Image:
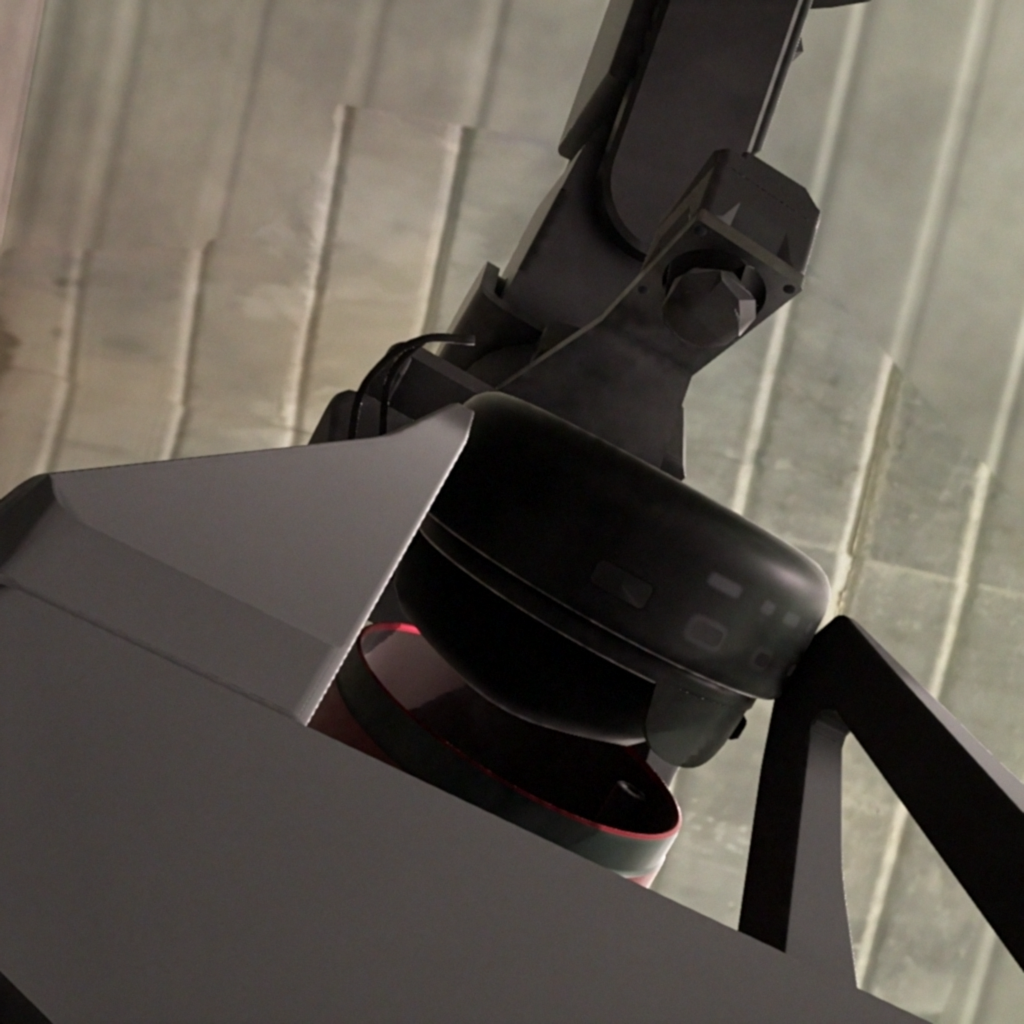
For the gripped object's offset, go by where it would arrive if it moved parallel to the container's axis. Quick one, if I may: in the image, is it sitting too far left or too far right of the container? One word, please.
left
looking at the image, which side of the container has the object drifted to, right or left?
left
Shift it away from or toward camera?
Away
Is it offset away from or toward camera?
Toward
